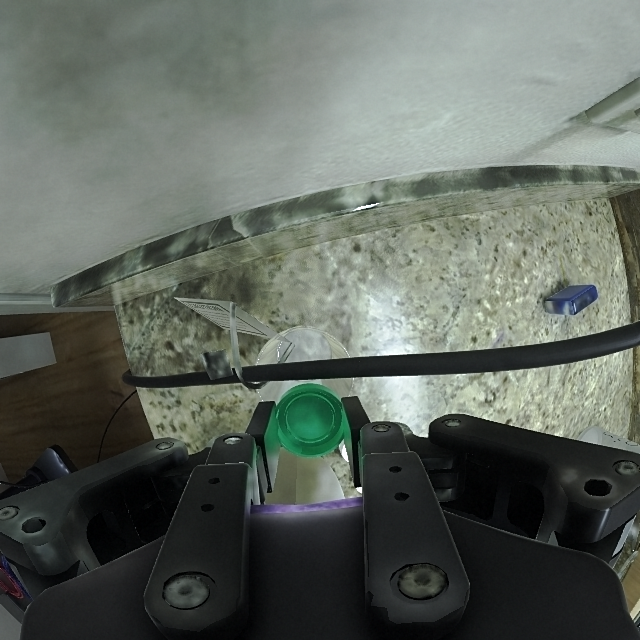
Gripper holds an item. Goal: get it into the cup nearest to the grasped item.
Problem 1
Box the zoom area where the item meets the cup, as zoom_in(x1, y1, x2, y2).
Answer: zoom_in(230, 260, 430, 460)
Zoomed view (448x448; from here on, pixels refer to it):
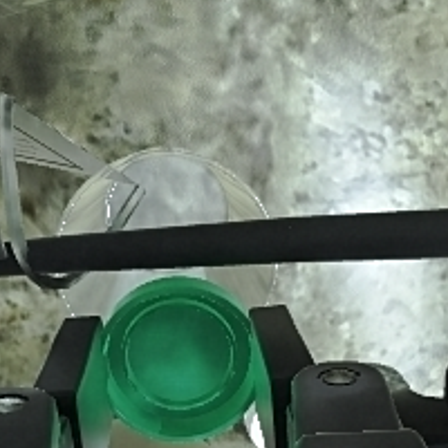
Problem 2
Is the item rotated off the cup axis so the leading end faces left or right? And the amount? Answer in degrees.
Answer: Right, 1°
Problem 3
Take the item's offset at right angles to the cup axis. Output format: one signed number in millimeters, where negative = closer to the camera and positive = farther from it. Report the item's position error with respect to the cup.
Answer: 9.5
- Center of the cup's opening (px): (165, 264)
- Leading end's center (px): (179, 351)
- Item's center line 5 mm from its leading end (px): (179, 359)
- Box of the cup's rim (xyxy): [58, 156, 273, 363]
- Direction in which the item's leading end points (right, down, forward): [-0.03, -0.02, 1.00]
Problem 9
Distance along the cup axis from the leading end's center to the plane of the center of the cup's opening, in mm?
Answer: Can't tell exactly from nearly end-on: probably 26 to 44 mm. A look from the side would help.
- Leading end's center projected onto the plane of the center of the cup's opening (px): (176, 302)
